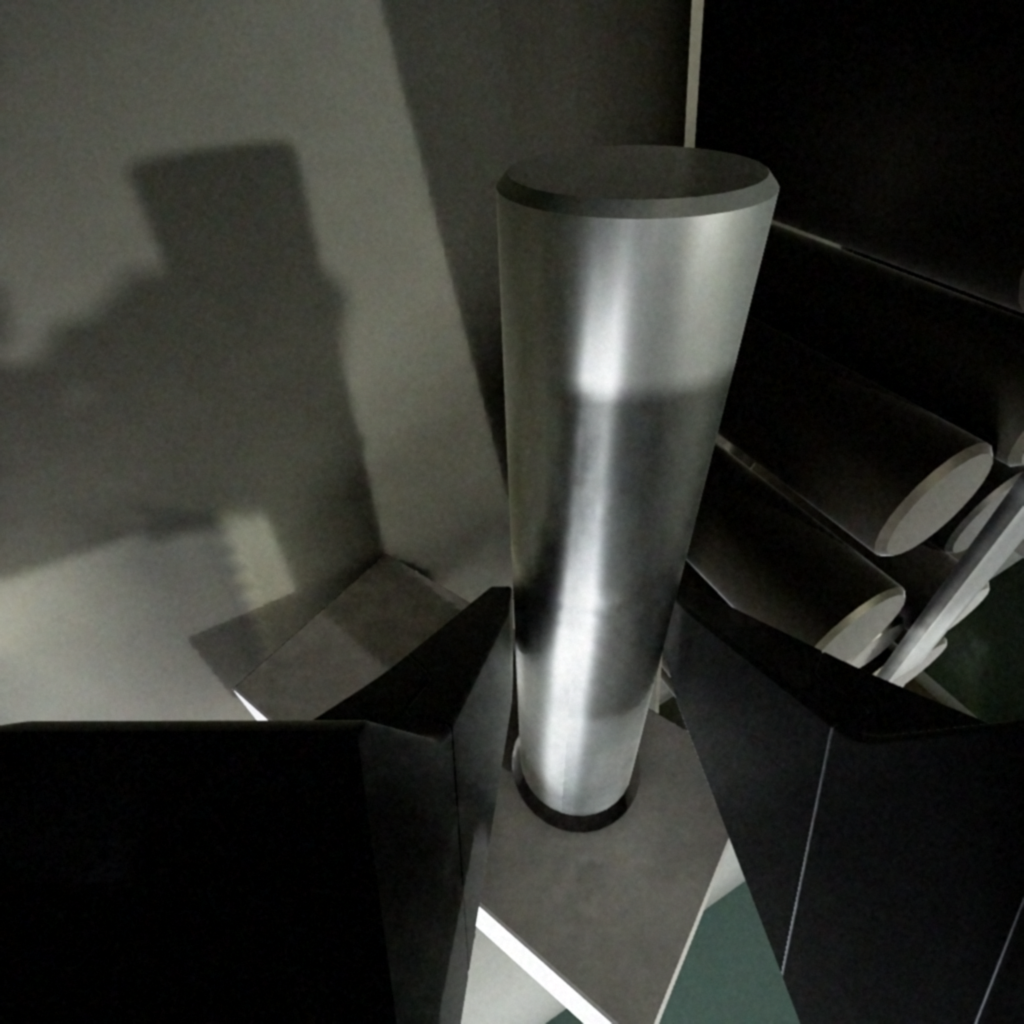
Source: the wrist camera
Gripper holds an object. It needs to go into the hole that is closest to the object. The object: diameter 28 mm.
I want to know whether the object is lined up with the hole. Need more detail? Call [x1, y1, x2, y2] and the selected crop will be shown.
[340, 380, 890, 930]
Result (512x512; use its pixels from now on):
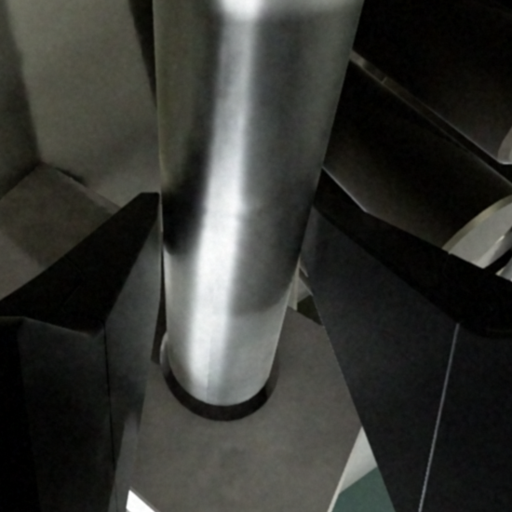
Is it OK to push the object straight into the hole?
No. Swing the object's tail end 3° nearer to the camera, pivoting on its leading end. Then push it straight in.
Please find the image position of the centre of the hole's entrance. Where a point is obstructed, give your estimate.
(219, 355)
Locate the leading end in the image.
(219, 352)
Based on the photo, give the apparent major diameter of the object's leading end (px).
107
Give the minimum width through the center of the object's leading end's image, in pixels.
99
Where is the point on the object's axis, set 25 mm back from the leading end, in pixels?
(224, 305)
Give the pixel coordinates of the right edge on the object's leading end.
(271, 361)
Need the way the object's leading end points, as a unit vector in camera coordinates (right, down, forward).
[0.03, 0.75, 0.66]
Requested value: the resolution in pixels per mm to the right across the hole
3.7
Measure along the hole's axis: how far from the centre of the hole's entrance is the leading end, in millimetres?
1.5 mm
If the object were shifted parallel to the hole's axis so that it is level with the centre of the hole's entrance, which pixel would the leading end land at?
(219, 354)
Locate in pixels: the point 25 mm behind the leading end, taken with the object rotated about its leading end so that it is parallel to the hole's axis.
(223, 310)
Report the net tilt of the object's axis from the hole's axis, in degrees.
3
